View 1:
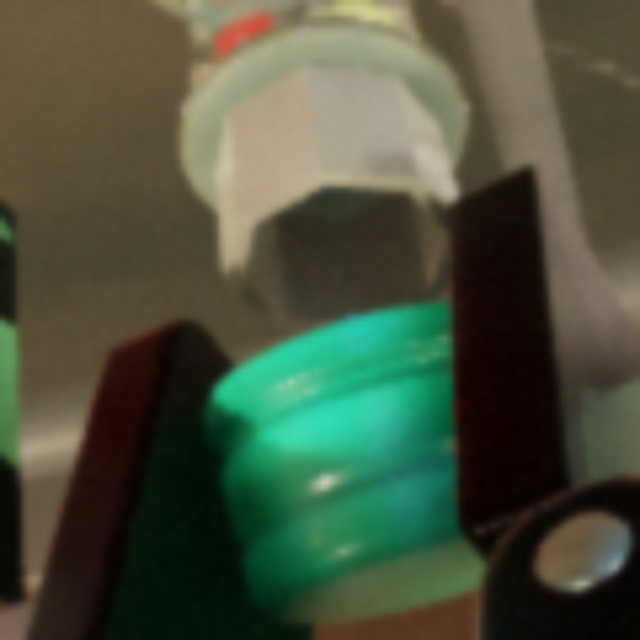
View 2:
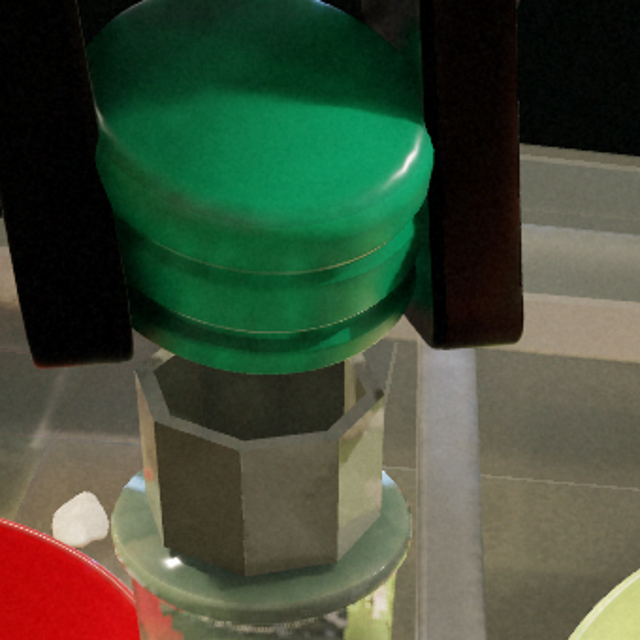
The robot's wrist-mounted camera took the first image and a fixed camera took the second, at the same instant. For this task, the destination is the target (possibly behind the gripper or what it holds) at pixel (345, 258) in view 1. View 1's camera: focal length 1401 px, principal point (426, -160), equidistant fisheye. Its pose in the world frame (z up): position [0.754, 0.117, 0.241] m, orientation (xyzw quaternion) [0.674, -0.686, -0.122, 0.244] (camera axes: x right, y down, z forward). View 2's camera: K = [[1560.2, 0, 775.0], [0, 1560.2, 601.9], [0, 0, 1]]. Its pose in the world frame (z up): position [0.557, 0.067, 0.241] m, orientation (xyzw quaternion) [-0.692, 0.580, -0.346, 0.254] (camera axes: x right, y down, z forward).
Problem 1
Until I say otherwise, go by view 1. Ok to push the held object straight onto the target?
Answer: Not yet. Swing the held object's back end 6 deg left and 18 deg closer to the camera, pivoting on its leading end. Then guide it straight on.
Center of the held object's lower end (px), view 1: (366, 374)
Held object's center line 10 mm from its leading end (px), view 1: (403, 494)
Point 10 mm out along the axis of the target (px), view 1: (362, 350)
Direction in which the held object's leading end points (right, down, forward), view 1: [-0.29, -0.72, 0.63]
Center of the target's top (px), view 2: (261, 382)
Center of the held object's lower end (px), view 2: (257, 251)
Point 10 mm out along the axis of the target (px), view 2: (258, 278)
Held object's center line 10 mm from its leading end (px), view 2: (259, 161)
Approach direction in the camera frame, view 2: [-0.18, 0.75, 0.63]
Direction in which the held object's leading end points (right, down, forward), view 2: [-0.29, 0.50, 0.82]
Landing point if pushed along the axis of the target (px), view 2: (261, 381)
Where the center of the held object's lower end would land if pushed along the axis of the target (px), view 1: (345, 257)
